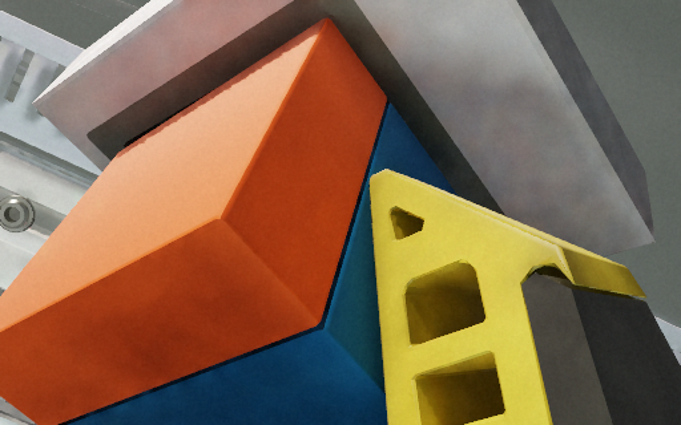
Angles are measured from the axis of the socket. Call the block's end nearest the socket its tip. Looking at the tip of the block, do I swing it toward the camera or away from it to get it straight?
Toward

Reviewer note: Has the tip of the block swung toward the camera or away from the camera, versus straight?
The tip has swung 5° away from the camera.

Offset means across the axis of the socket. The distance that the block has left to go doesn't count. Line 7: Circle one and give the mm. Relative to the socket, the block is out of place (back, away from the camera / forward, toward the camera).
Forward, toward the camera, 2.7 mm
